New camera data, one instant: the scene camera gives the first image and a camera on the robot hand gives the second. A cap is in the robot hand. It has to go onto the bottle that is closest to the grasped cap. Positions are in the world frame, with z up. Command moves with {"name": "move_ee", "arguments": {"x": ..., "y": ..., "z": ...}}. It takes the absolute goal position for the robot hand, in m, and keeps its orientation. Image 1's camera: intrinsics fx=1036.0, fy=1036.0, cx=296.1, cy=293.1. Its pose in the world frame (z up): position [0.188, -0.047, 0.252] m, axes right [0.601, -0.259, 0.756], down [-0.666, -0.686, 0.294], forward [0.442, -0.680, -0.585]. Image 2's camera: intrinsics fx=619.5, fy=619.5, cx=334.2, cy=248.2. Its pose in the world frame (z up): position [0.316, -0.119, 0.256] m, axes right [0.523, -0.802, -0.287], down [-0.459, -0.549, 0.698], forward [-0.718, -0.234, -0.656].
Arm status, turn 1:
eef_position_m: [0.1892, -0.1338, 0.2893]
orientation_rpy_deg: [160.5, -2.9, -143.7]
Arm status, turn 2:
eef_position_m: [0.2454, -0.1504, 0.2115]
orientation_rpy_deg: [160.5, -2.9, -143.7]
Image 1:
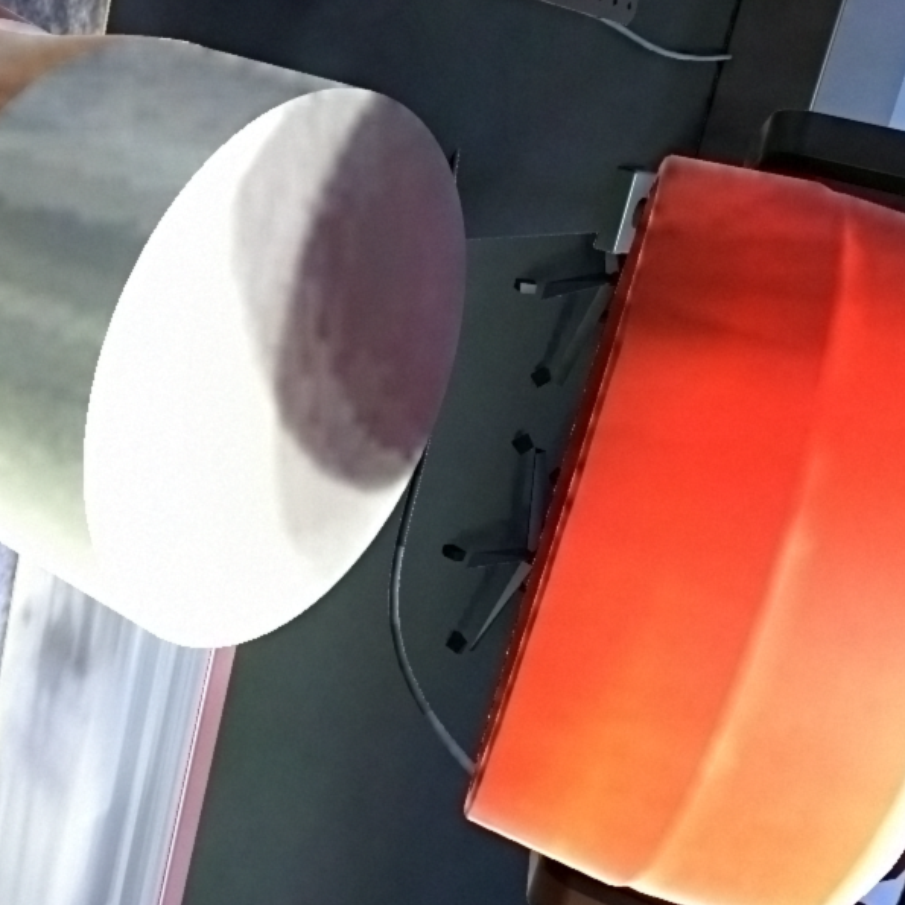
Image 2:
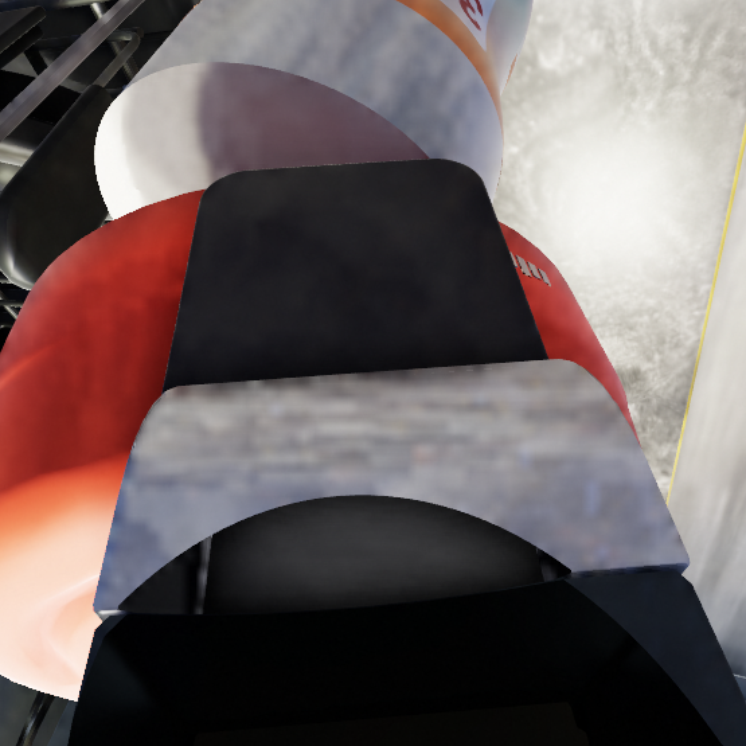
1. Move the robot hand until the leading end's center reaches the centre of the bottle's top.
{"name": "move_ee", "arguments": {"x": 0.2379, "y": -0.1383, "z": 0.1859}}

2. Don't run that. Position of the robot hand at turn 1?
[0.1892, -0.1338, 0.2893]

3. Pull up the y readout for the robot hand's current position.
-0.1504 m
